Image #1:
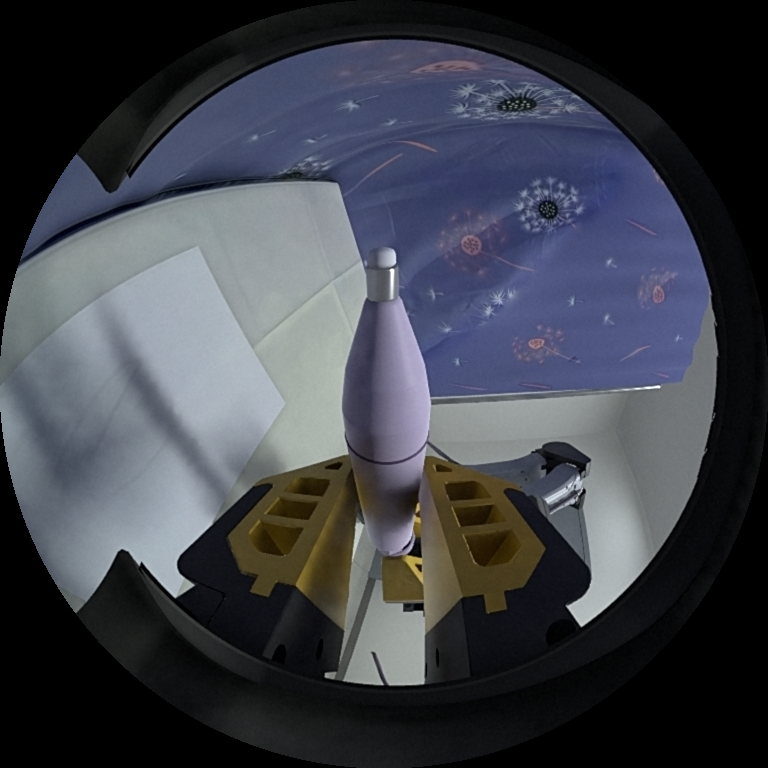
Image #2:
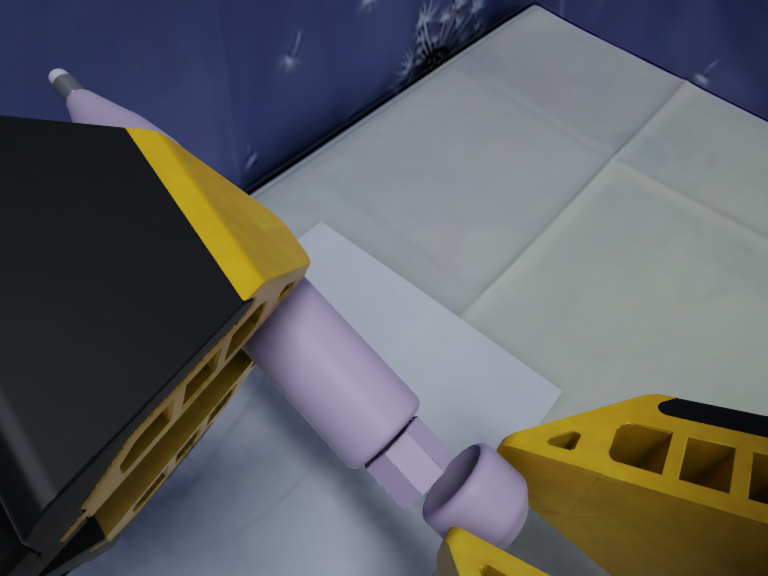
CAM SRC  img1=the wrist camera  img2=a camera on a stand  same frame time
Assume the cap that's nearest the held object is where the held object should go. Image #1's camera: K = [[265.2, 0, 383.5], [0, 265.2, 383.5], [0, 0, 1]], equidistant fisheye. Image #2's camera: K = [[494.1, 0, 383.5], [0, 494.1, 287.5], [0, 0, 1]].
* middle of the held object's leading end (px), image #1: (390, 540)
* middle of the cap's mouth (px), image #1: (395, 536)
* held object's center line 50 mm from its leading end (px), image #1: (388, 499)
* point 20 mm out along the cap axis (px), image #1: (395, 526)
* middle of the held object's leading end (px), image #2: (426, 479)
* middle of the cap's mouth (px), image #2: (452, 477)
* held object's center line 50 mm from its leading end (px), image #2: (275, 315)
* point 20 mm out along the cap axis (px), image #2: (384, 415)
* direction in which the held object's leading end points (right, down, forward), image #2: [0.69, 0.72, -0.12]
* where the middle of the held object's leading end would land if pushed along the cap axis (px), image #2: (439, 492)
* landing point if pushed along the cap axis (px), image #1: (390, 541)
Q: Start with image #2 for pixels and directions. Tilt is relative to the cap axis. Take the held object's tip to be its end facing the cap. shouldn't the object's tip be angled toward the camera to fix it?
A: no
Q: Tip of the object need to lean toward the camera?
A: No
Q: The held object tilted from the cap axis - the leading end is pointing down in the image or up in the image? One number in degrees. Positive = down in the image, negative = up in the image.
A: 4
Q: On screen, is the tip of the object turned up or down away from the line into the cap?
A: down
